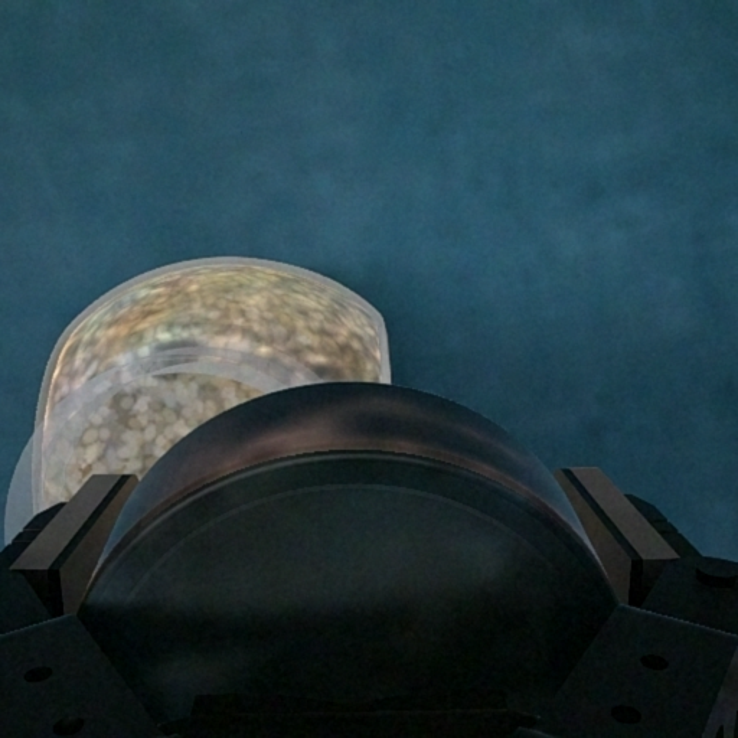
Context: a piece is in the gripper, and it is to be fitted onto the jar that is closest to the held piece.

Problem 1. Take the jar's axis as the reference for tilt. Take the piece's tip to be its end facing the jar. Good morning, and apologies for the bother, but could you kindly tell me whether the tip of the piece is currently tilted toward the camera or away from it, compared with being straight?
Toward
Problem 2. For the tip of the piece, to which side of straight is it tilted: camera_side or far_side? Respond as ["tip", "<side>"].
["tip", "camera_side"]
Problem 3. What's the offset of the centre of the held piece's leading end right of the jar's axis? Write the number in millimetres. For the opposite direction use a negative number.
26
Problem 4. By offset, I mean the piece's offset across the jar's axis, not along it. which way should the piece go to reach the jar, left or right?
left
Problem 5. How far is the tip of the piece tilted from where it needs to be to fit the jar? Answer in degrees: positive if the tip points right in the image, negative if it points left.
-6°
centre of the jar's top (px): (187, 534)
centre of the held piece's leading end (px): (348, 607)
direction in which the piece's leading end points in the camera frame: [-0.04, -0.33, 0.94]
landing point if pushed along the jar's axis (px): (349, 546)
